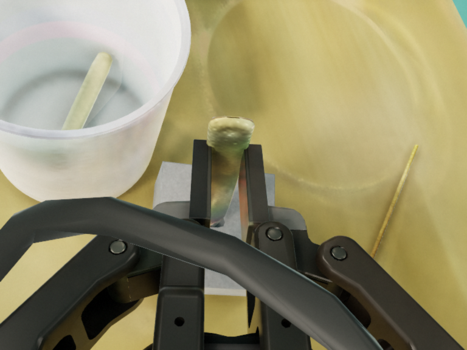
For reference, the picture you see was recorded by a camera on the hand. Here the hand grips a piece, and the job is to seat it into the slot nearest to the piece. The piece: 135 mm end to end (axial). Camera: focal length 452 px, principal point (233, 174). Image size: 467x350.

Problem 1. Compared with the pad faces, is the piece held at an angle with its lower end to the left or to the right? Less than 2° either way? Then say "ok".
ok
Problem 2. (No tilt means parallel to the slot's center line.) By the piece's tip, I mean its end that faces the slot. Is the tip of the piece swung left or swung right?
It's swung right.
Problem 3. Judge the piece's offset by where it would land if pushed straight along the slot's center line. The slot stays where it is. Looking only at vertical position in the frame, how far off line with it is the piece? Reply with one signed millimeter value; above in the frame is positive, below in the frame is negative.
-3.4 mm
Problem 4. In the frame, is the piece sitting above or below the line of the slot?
Below
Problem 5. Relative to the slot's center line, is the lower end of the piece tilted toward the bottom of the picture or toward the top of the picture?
down
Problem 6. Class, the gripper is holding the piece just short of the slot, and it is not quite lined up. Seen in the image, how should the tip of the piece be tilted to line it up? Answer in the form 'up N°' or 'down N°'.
up 2°
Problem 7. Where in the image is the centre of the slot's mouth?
(210, 221)
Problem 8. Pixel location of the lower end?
(210, 225)
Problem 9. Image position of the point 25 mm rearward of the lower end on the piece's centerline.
(213, 213)
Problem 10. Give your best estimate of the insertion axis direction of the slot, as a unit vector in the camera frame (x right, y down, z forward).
[-0.26, 0.31, 0.92]
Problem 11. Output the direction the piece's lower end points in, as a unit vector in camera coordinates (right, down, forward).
[-0.11, 0.36, 0.93]
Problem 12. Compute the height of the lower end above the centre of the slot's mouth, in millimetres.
4.5
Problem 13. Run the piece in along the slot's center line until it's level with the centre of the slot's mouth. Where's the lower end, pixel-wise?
(208, 226)
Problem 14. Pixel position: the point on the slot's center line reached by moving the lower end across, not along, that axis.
(211, 219)
